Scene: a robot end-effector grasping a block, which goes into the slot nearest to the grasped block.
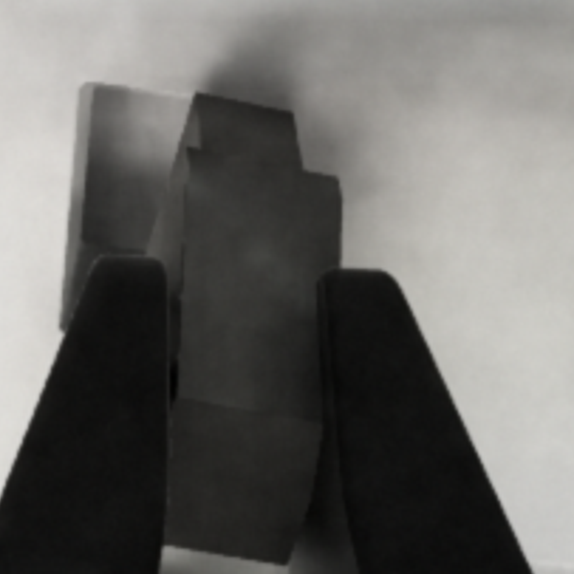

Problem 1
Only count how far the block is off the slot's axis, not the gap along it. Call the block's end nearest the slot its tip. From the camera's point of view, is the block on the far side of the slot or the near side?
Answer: The near side

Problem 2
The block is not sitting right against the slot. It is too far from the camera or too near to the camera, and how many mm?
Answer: Too near to the camera, by 1.2 mm.

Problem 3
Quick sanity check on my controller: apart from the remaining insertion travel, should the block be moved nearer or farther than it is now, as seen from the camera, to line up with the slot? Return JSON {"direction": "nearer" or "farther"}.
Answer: {"direction": "farther"}

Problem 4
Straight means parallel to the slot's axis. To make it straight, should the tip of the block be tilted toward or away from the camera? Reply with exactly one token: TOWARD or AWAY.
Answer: TOWARD

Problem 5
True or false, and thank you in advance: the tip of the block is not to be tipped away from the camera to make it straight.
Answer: True

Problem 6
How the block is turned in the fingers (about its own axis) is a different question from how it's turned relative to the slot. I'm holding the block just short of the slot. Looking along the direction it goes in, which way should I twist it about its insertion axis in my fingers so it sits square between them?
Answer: Counterclockwise

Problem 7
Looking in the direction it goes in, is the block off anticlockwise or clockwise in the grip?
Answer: clockwise

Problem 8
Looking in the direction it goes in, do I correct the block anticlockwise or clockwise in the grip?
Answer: anticlockwise

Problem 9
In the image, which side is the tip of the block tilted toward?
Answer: Left

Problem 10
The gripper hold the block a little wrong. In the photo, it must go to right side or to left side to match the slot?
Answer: Left side

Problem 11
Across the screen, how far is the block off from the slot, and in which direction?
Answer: 5.2 mm to the right

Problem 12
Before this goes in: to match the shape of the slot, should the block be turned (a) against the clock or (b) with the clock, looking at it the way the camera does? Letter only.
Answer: a

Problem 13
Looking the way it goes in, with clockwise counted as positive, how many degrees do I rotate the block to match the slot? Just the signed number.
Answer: -9.6
